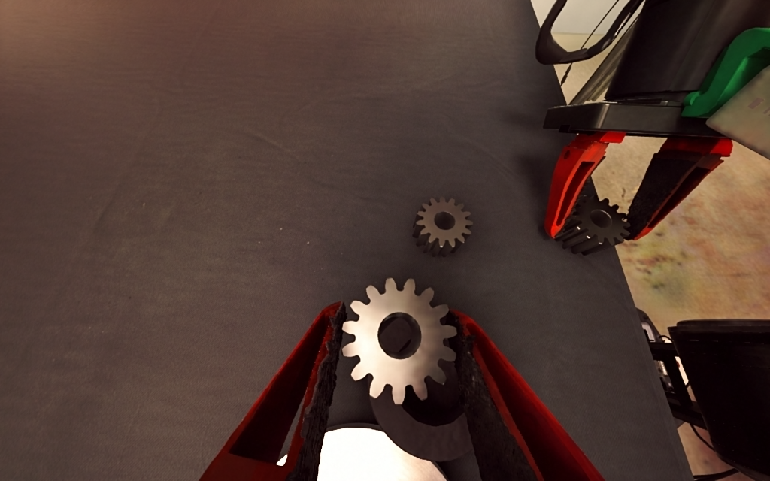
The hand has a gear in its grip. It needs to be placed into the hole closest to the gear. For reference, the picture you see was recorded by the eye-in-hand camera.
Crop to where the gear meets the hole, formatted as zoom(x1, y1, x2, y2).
zoom(280, 231, 530, 481)
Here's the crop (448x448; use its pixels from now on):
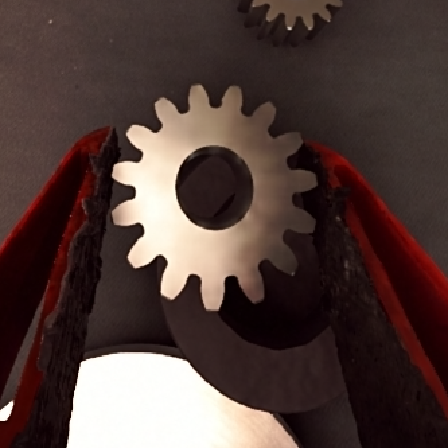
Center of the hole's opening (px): (274, 261)
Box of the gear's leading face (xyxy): [125, 102, 288, 278]
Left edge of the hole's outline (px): (201, 261)
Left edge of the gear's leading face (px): (124, 184)
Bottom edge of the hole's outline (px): (280, 350)
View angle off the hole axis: 14.3°
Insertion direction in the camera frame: [-0.01, 0.37, 0.93]
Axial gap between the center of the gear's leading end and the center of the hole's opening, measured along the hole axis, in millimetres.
Unclear from nearly end-on: about 21 to 36 mm. A side view would help.
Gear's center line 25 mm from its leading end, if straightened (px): (213, 186)
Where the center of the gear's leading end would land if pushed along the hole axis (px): (202, 183)
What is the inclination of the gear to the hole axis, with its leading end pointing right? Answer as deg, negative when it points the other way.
-0.3
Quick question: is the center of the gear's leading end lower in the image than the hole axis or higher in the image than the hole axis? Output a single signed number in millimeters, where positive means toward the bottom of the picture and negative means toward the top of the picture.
-21.6
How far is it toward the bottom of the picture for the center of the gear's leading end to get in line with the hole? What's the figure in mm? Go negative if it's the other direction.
21.6
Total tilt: 0.3°
